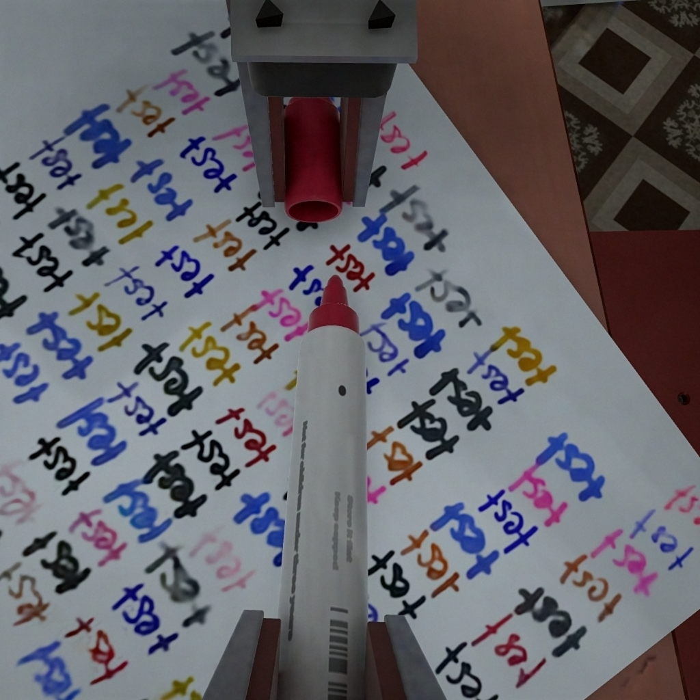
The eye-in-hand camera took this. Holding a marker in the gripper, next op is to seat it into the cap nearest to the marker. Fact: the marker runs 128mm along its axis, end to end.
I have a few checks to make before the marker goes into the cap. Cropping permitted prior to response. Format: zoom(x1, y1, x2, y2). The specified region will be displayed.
zoom(210, 140, 460, 390)
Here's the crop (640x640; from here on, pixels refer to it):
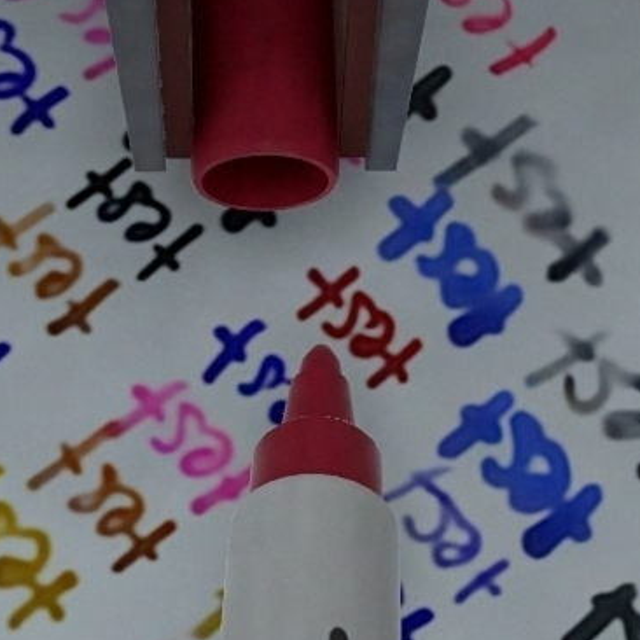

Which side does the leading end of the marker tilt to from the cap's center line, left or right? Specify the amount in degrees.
3 degrees right

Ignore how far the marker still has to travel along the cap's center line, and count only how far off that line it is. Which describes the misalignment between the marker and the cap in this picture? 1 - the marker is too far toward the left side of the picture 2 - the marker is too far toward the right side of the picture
2

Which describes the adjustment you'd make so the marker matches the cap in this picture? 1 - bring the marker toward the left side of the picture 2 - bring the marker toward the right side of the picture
1

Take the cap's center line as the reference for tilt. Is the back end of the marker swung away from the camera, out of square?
No
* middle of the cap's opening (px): x=265, y=182
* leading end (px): x=321, y=346
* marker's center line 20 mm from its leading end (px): x=316, y=480
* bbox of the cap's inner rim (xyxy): [201, 155, 328, 207]
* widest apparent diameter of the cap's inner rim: 127 px
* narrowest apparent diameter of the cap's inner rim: 53 px
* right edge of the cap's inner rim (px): x=329, y=181
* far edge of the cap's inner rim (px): x=266, y=208
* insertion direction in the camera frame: [-0.04, -0.98, 0.22]
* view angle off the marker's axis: 41 degrees
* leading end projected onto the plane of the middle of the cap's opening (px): x=316, y=180
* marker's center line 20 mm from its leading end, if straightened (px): x=327, y=528
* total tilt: 30 degrees
